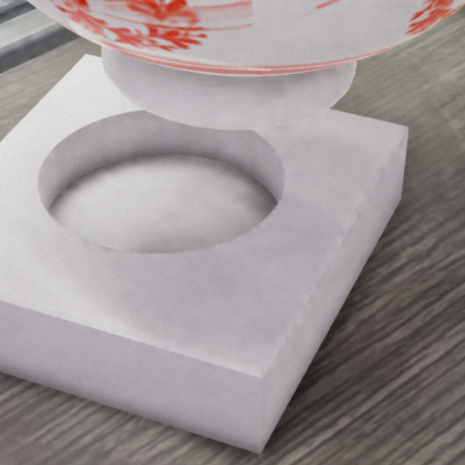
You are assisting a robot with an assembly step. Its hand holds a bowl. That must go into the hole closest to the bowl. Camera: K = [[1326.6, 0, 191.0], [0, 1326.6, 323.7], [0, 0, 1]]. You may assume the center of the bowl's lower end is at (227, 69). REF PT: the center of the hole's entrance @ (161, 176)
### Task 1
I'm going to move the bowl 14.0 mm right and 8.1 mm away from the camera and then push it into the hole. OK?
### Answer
Not yet. That move goes the wrong way. Tilt the bowl's top 3° left and 3° toward the camera, pivoting on its bottom. Move the bowl 14.0 mm left and 8.1 mm away from the camera. Then guide it straight in.
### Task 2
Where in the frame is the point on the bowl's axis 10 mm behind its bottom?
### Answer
(230, 22)
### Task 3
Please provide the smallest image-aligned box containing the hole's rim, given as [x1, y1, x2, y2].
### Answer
[37, 108, 285, 253]
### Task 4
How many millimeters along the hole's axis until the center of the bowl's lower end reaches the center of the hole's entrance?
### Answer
30.9 mm
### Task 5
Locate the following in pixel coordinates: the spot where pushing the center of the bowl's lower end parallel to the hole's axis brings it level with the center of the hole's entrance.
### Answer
(227, 197)
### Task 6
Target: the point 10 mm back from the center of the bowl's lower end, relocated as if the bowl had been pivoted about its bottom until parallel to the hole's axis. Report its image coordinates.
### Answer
(227, 23)
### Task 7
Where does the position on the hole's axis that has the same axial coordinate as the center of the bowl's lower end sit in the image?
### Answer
(156, 49)
